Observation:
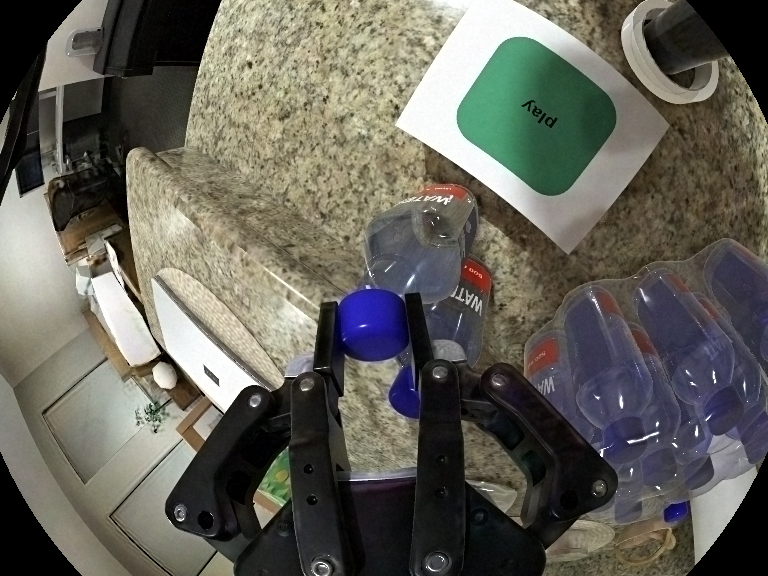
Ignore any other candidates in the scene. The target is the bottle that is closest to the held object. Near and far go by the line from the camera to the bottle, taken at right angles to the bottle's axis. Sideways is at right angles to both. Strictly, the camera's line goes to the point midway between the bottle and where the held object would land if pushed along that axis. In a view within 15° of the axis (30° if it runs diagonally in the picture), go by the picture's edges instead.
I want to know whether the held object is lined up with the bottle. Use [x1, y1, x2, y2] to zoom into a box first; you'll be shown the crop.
[310, 250, 430, 370]
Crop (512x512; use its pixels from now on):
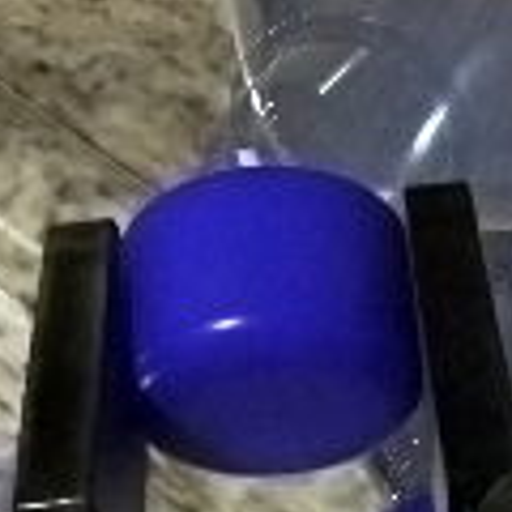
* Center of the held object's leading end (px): [263, 258]
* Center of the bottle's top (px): [302, 189]
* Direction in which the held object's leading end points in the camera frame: [-0.08, -0.75, 0.65]
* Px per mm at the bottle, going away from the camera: 7.0
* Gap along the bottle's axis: 11 mm
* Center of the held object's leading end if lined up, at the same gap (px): [259, 240]
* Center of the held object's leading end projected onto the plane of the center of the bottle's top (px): [305, 206]
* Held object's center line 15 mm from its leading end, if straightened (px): [198, 338]
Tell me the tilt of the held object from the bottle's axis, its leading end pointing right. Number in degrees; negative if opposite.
-33
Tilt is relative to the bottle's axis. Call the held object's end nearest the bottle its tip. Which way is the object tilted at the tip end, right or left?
Left
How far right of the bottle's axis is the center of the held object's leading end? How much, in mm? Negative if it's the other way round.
2
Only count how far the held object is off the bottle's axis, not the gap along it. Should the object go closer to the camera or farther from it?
Closer
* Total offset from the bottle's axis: 2 mm
